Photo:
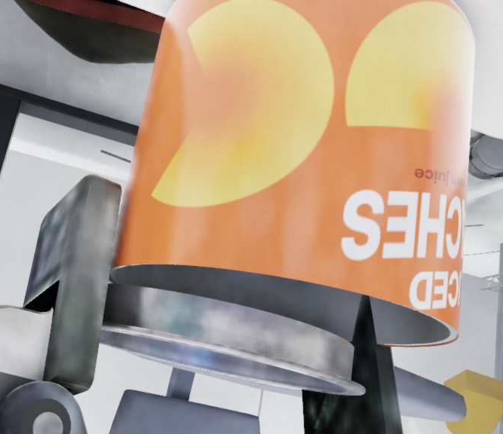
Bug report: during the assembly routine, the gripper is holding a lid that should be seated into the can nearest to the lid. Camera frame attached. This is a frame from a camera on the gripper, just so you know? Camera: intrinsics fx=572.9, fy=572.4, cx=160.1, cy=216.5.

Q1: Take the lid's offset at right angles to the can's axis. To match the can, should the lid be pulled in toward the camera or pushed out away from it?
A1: Pulled in
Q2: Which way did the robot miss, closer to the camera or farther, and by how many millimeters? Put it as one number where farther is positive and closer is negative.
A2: +13.2 mm
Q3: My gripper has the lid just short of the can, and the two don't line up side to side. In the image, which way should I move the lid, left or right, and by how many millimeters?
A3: Right, 11.9 mm
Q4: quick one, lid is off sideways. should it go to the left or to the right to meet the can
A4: to the right
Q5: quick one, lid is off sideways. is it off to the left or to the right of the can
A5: to the left
